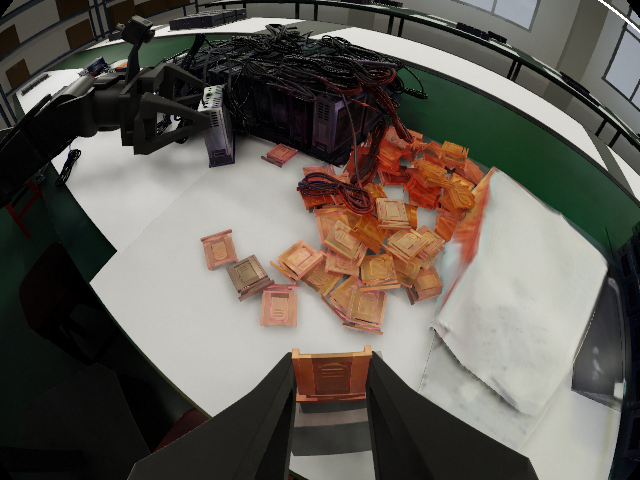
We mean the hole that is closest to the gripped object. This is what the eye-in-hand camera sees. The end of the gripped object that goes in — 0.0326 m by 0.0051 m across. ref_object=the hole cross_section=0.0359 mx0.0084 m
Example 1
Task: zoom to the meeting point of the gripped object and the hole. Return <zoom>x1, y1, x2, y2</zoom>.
<zoom>260, 300, 390, 430</zoom>
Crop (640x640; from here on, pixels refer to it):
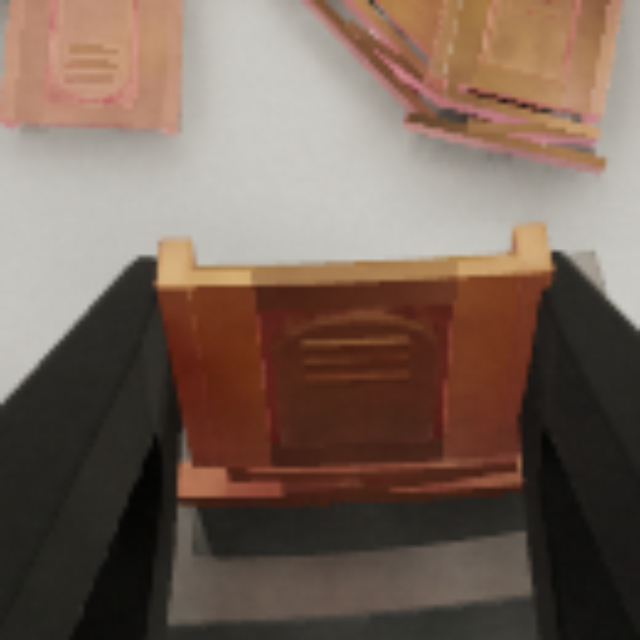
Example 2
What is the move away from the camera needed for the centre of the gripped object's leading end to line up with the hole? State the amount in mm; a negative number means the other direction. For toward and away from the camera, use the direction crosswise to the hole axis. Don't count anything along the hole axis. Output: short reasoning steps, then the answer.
Leading end at [356, 485], hole at [380, 515]
Gap along the axis ≈ 5.2 mm
Pushed straight in, it lands at [362, 516]
Its miss has a component of 2.0 px away from the camera
Scale that way ≈ 8.02 px/mm
Offset = 2.0 / 8.02 = 0.2 mm
Answer: -0.2
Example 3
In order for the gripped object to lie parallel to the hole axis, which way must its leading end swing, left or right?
Right
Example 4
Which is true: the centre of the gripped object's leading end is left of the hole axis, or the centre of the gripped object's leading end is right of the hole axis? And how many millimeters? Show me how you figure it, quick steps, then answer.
Leading end at [356, 485], hole at [380, 515]
Gap along the axis ≈ 5.2 mm
Pushed straight in, it lands at [362, 516]
Its miss has a component of 18.3 px left
Scale that way ≈ 10.59 px/mm
Offset = 18.3 / 10.59 = 1.7 mm
Answer: 1.7 mm left
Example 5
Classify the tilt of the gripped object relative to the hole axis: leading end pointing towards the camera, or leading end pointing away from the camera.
Away
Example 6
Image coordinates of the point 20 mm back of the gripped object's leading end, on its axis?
[355, 374]
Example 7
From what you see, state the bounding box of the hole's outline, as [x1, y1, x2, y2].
[193, 465, 573, 558]
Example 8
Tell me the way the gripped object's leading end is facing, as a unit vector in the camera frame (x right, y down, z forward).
[0.04, 0.88, 0.47]
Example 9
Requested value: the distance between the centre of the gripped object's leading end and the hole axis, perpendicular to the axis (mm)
1.7
